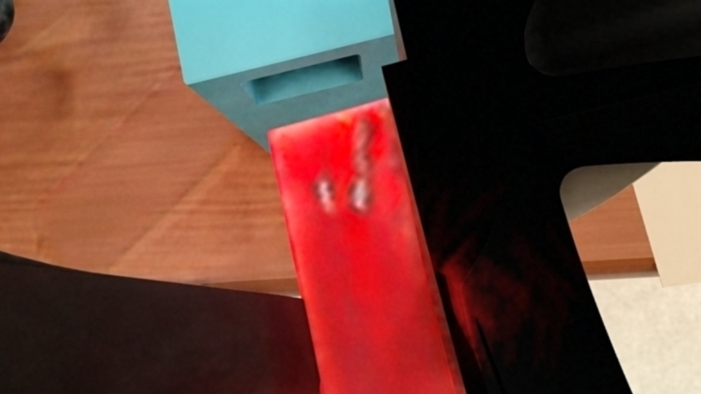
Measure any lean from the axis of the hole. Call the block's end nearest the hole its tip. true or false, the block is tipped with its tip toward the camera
true
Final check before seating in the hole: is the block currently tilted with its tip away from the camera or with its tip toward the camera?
It is tilted with its tip 2.4° toward the camera.
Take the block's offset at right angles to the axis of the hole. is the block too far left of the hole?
no
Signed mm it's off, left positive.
-4.9 mm
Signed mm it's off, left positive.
-4.9 mm
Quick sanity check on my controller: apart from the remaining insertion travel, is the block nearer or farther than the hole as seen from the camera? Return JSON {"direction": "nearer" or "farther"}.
{"direction": "nearer"}
